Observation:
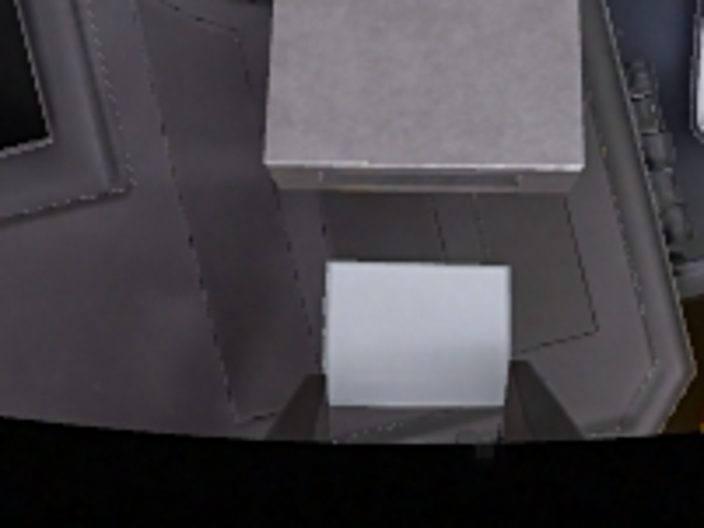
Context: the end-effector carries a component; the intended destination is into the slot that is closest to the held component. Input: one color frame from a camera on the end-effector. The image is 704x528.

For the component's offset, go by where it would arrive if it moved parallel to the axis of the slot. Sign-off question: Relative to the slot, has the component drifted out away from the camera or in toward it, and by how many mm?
In toward the camera, 4.5 mm

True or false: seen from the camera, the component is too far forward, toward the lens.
True
